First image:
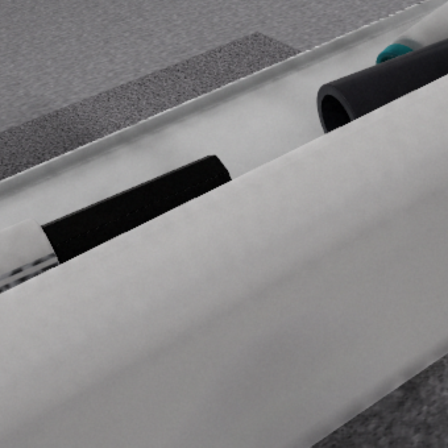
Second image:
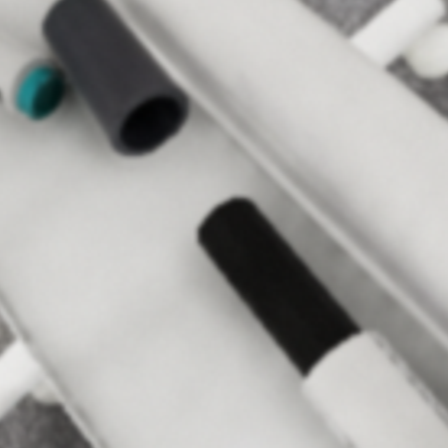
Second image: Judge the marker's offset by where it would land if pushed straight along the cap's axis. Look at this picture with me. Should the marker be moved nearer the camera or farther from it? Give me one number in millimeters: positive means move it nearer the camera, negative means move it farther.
+2 mm
